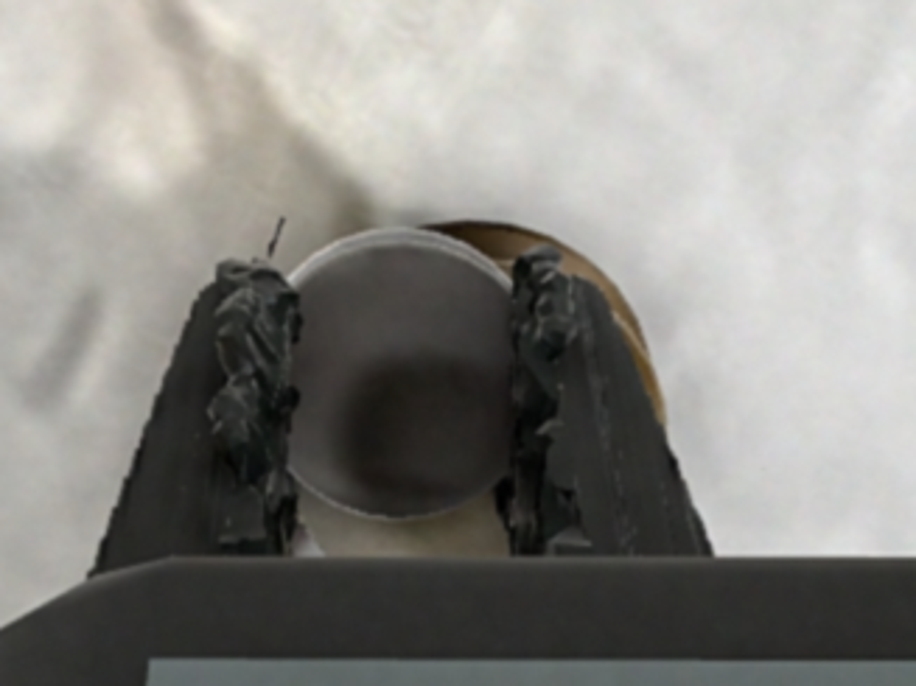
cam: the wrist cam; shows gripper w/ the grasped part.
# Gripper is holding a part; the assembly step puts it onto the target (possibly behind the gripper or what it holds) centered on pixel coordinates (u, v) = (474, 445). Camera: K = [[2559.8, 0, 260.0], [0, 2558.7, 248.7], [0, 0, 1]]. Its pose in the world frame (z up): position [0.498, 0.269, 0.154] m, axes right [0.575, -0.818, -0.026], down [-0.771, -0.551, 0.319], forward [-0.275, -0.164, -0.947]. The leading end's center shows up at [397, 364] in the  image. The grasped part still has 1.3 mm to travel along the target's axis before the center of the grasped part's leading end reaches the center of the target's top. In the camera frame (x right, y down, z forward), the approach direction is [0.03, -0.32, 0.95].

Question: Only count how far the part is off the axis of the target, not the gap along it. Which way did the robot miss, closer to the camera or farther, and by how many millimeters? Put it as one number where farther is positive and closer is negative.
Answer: -6.3 mm
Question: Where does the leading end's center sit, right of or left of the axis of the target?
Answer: Left
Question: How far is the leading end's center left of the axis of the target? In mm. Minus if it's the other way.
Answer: 4.1
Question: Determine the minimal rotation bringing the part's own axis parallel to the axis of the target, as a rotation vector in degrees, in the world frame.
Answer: [4, -4, 0]
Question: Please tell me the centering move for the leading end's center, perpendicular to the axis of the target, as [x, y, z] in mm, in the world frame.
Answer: [-1.9, -7.3, 0.0]
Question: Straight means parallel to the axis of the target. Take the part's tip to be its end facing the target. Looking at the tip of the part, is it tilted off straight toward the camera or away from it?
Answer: Away
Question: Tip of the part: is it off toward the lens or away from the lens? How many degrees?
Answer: Away from the lens, 5°
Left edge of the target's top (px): [281, 464]
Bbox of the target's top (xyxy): [283, 263, 668, 618]
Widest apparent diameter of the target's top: 386 px
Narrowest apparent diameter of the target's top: 355 px
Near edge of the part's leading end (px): [383, 227]
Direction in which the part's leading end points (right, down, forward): [0.04, -0.24, 0.97]
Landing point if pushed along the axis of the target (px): [397, 356]
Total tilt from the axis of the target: 5 degrees
